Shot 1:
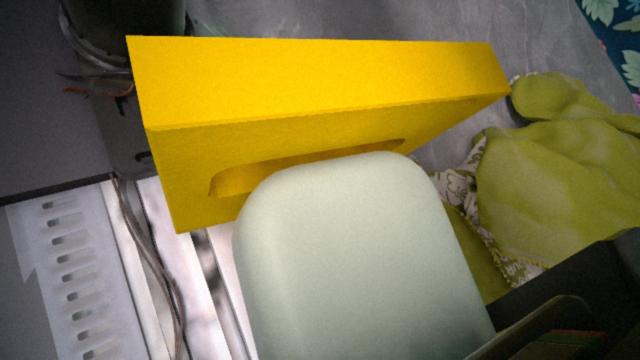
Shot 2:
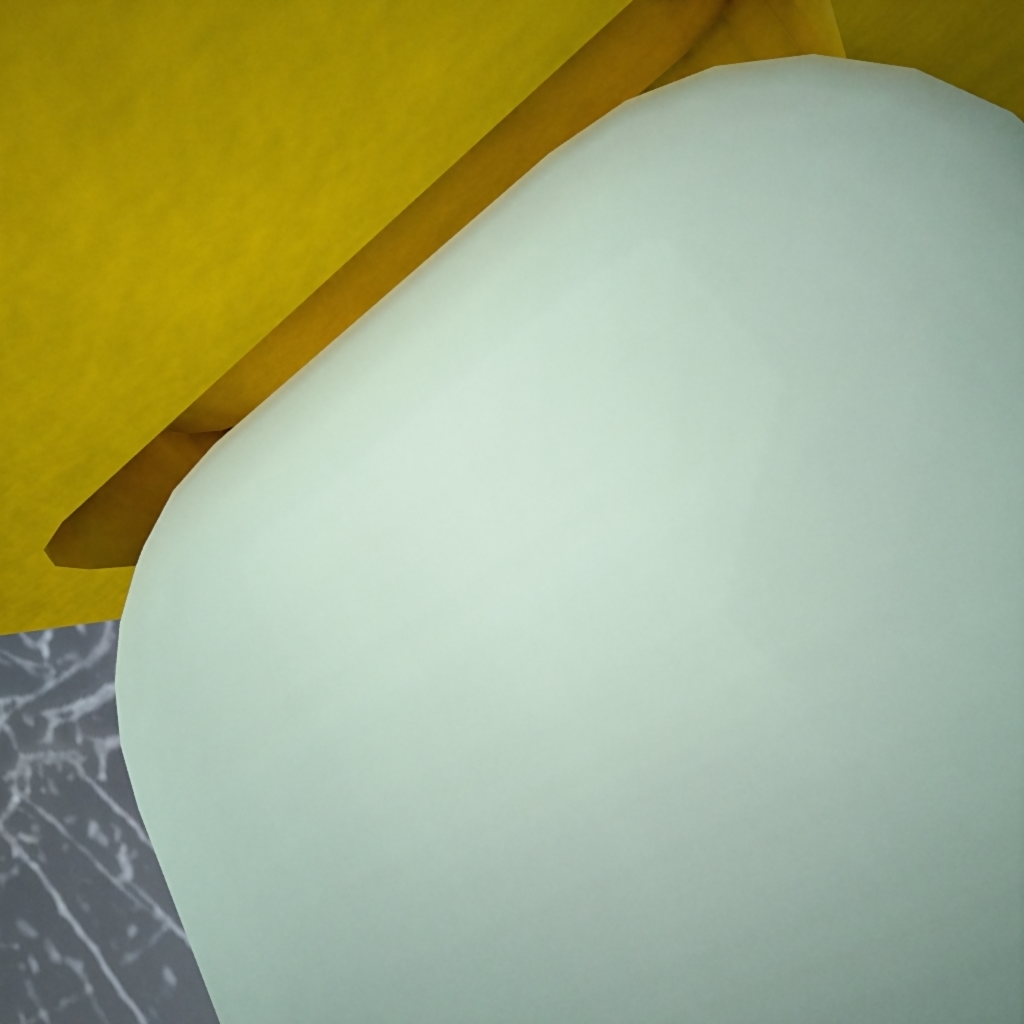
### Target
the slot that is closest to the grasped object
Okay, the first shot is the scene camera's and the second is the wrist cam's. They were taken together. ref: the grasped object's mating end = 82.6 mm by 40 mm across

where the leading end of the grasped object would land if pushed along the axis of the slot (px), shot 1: (320, 164)
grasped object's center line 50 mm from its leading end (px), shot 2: (750, 857)
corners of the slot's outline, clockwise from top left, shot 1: (213, 169), (414, 135), (365, 167), (206, 200)
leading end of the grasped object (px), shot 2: (463, 336)

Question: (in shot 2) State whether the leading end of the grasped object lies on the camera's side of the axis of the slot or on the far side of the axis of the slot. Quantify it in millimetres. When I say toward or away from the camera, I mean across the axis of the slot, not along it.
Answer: camera's side, 4 mm

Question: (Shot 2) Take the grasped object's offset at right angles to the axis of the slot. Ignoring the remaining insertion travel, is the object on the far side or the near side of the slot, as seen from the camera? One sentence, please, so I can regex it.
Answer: It is on the near side.
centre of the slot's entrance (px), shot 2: (445, 343)
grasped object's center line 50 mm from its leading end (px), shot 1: (361, 287)

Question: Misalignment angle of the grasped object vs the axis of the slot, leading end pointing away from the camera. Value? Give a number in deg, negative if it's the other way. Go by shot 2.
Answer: 1

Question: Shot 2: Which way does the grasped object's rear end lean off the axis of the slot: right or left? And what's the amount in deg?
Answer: left, 1 degree
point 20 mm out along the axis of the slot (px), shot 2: (544, 521)
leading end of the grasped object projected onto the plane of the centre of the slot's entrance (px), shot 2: (451, 316)
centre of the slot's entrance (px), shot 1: (310, 168)
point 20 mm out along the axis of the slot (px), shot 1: (324, 212)
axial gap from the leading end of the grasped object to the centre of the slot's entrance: 2 mm
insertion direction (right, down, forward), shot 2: [-0.47, -0.85, 0.23]

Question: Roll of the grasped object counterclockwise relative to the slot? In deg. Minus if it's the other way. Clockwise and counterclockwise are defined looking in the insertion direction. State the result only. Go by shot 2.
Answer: 0

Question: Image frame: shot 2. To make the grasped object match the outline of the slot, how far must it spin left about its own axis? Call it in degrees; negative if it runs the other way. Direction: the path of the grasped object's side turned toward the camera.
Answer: 0
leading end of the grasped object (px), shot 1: (322, 169)
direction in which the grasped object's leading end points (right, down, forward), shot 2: [-0.46, -0.85, 0.25]
